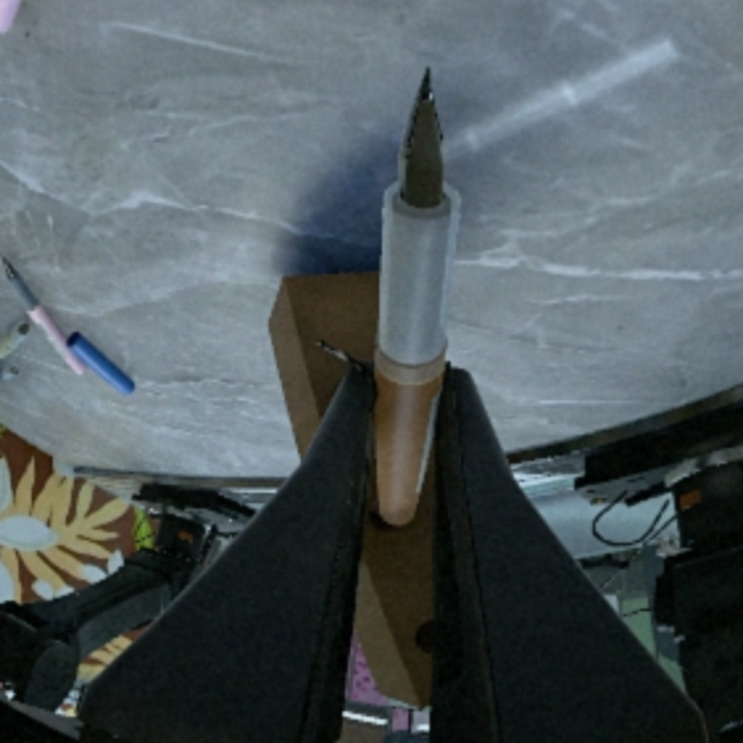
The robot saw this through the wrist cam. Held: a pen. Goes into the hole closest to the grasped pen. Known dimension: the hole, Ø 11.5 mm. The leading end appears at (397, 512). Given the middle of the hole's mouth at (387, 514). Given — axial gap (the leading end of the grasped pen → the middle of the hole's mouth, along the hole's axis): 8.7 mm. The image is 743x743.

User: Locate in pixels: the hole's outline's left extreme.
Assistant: (369, 512)
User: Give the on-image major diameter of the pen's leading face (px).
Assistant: 34
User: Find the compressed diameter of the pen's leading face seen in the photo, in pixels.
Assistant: 29
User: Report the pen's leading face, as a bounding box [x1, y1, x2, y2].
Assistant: [380, 497, 413, 526]
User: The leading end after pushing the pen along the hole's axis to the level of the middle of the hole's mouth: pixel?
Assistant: (386, 517)
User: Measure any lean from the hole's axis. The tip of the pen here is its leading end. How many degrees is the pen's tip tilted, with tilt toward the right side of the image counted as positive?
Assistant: 18°
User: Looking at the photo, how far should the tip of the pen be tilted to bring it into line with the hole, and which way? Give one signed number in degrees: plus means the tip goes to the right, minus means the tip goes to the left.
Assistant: -18°
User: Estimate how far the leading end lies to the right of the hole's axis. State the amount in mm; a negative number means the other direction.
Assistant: -0.2
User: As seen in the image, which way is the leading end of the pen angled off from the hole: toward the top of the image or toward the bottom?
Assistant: bottom
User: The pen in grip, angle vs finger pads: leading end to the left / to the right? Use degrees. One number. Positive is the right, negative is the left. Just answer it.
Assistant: 0
